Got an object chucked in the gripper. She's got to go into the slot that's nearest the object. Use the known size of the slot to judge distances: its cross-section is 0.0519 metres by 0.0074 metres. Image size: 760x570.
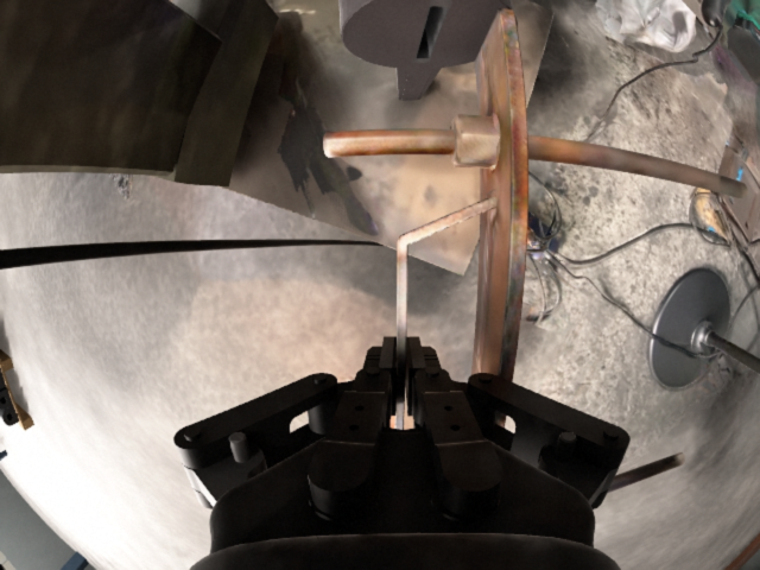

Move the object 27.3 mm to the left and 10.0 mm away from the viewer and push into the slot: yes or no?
No. Tilt the object's tail end 3.2° to the right, pivoting on its leading end. Twist it 5.3° clockwise, as seen from its tail end. Then make that move, and push it straight in.
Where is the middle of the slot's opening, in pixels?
(430, 35)
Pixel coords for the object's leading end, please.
(491, 38)
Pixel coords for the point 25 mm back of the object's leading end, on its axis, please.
(497, 87)
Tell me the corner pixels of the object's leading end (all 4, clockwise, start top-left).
(498, 5), (514, 7), (486, 62), (474, 61)
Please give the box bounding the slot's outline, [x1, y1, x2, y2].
[416, 6, 448, 58]
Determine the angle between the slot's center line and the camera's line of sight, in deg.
59.9
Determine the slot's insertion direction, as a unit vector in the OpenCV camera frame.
[-0.08, -0.97, -0.21]
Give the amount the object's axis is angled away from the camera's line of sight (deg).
59.1
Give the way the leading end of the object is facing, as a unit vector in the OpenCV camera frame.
[-0.01, -0.98, -0.20]
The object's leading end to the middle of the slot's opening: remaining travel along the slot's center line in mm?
9.9 mm
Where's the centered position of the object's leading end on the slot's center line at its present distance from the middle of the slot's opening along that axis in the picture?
(432, 52)
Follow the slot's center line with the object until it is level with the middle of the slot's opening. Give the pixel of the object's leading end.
(487, 20)
